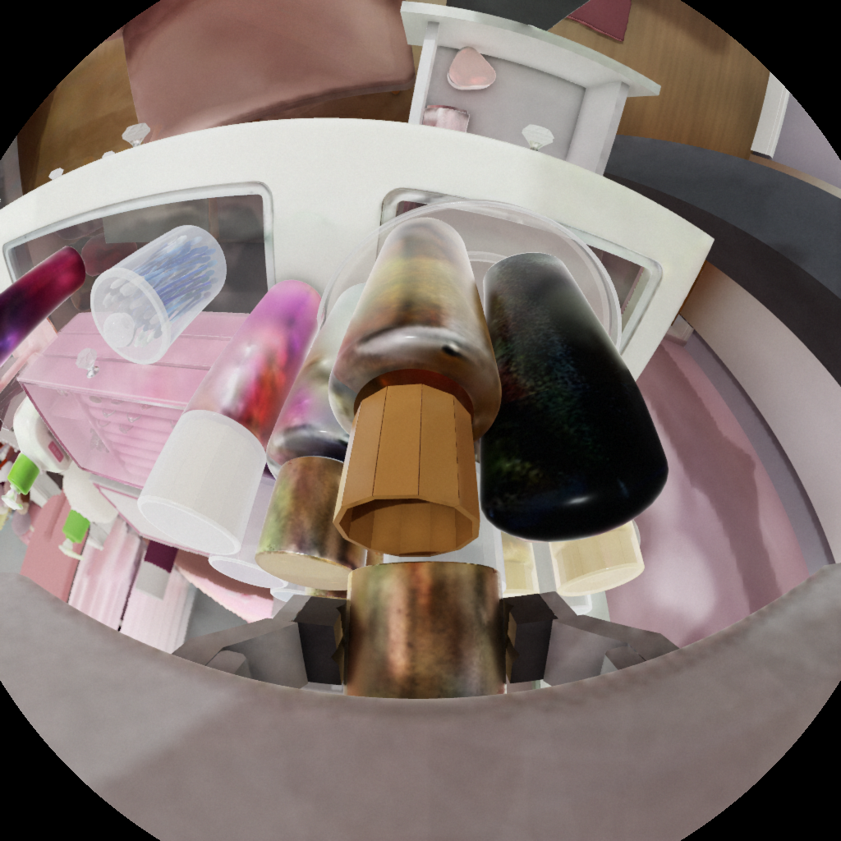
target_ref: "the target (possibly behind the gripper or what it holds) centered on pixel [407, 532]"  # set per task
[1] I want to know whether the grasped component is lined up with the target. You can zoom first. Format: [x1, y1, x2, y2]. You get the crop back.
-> [250, 440, 530, 720]
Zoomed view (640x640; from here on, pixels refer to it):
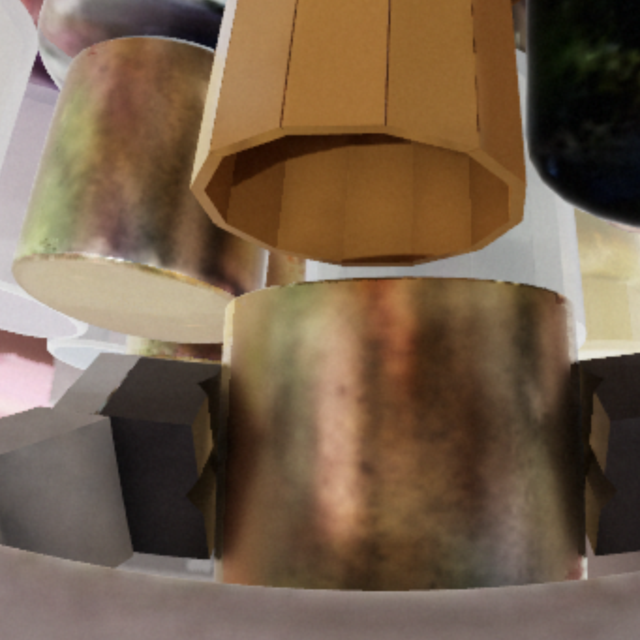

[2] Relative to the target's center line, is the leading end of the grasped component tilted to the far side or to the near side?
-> Near side

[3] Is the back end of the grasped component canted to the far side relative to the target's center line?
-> Yes

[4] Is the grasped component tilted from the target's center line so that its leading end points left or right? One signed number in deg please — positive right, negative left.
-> -1

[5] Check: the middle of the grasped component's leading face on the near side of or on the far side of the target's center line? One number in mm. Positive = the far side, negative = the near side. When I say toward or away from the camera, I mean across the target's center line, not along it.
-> 16

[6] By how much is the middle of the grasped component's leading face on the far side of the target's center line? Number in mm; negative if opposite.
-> 16

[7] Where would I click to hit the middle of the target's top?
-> (359, 210)

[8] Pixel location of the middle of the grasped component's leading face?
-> (400, 318)

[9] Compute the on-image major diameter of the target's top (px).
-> 334

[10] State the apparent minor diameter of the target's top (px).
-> 143

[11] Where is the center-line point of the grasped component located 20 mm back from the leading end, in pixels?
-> (401, 487)

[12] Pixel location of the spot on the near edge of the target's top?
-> (356, 124)

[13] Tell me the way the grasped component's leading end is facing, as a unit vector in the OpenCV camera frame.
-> [0.00, -0.78, 0.62]

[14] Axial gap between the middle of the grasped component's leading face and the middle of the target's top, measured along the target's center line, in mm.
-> 7 mm

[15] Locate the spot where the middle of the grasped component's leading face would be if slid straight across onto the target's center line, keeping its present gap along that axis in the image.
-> (357, 270)

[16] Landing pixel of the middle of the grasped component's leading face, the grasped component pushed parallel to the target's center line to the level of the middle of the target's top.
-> (401, 267)

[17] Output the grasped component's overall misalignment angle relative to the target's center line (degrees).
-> 5
